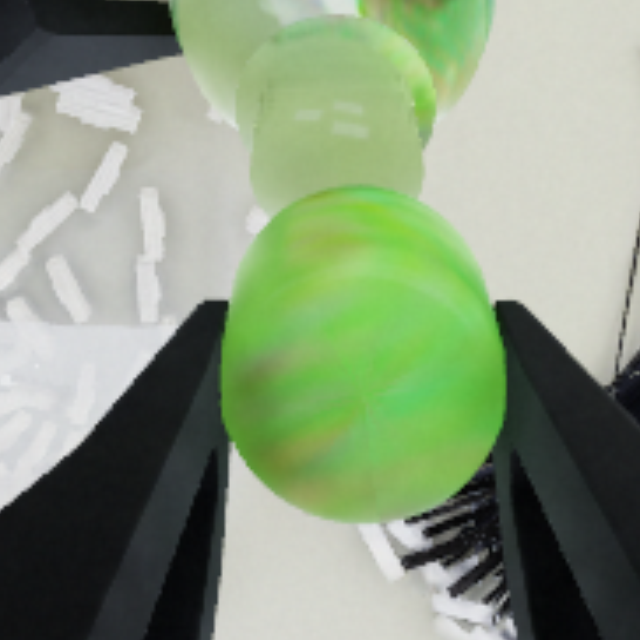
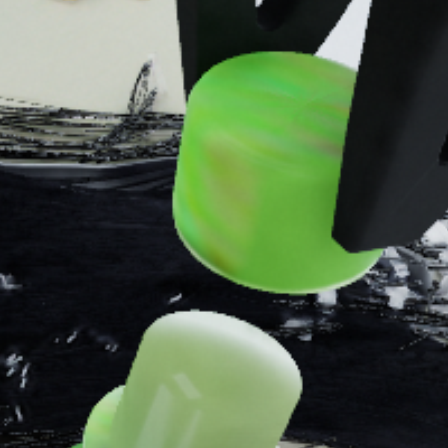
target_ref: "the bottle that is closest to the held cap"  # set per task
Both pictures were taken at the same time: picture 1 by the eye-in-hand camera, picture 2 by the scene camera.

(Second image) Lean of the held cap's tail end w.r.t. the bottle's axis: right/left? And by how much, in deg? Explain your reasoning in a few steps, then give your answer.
Leading end at [280, 220]
10 mm back along its center line: [291, 162]
If it were straight, that would be at [305, 159]
The difference has a component of 11.9 px left
At about 7.46 px/mm, that's 11.9 / 7.46 = 1.6 mm
Its tail end leans asin(1.6 / 10) = 9° that way, so its leading end points right
So: left, 9 deg
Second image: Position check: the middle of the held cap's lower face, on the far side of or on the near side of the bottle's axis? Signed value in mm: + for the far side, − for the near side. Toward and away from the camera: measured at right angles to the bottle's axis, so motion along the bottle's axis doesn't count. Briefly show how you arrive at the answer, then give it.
The second image: leading end at [280, 220], bottle at [223, 362]
The first image: leading end at [358, 305], bottle at [337, 174]
Let g be the gap along the axis, d the offset away from the second image's camera, and s the offset to the right in the second image
s ≈ -0.2 mm
In the second image it looks 20.8 mm out along the axis: 0.81 g + 0.58 d = 20.8
In the first image it looks 2.5 mm across the axis (right is positive): 0.62 d - 0.79 s = 2.5
Solving: g = 23.0 mm, d = 3.8 mm
So: 3.8
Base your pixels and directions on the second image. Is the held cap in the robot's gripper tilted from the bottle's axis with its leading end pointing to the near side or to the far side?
far side
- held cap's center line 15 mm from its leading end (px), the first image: [361, 371]
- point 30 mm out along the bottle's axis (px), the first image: [337, 329]
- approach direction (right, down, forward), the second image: [-0.36, 0.84, 0.40]
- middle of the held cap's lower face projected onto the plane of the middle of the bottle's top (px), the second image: [228, 347]
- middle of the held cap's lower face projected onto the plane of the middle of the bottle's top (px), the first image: [354, 191]
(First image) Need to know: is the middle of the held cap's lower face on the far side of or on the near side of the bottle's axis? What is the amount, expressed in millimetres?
far side, 2.9 mm
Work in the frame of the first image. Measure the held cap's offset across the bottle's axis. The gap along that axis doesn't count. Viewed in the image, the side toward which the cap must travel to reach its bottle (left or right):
Left
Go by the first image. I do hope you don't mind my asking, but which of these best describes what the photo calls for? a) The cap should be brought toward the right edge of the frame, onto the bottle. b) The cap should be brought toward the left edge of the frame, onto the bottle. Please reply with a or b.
b
